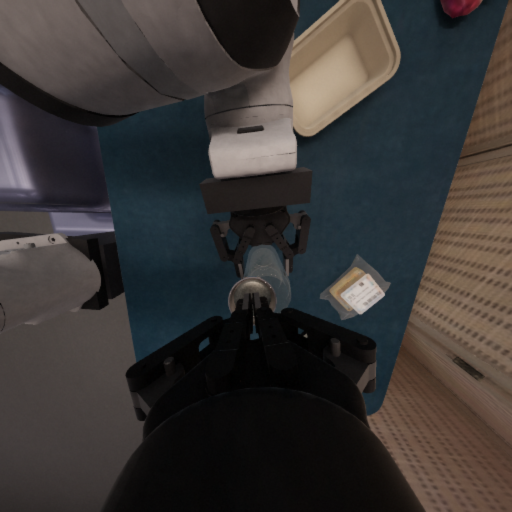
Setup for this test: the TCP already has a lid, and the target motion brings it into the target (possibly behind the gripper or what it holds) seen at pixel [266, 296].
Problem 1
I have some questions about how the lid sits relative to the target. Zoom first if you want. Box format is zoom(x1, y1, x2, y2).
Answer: zoom(180, 230, 310, 360)
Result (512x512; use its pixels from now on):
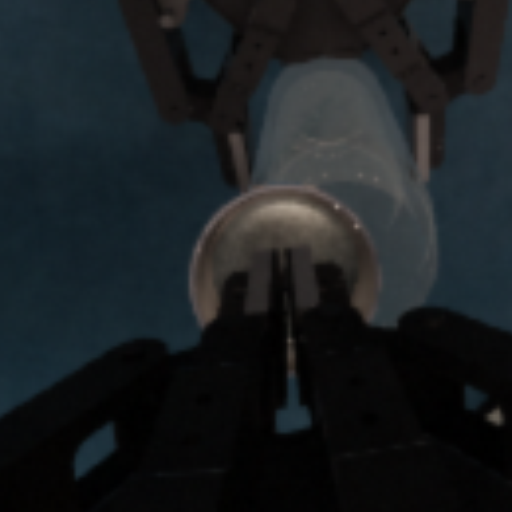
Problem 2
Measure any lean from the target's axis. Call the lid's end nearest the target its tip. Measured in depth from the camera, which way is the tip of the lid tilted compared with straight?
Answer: Away from the camera
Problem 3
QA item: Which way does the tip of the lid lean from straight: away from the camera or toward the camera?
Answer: The tip leans 15° away from the camera.
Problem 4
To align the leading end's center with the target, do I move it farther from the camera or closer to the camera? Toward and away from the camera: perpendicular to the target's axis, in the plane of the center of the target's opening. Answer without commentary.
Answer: farther
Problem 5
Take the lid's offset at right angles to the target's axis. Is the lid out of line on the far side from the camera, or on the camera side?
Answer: On the camera side, 7.2 mm.
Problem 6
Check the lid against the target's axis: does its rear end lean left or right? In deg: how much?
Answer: right, 2°
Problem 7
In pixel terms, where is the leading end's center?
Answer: (285, 261)
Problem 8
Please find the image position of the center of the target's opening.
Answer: (342, 261)
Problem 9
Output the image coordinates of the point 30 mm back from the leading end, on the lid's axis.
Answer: (285, 289)
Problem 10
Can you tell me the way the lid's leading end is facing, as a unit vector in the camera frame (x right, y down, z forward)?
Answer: [-0.02, 0.01, 1.00]
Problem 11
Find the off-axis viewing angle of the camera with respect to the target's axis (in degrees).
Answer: 28°
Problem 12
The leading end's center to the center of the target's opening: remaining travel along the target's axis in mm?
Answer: Can't tell exactly from this far: roughly 9 to 32 mm. A closer look would help.
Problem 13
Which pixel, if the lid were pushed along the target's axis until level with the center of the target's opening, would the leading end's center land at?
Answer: (286, 241)
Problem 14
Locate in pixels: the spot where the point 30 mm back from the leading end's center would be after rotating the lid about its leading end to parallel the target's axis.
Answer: (281, 318)
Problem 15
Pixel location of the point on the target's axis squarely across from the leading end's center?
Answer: (344, 282)
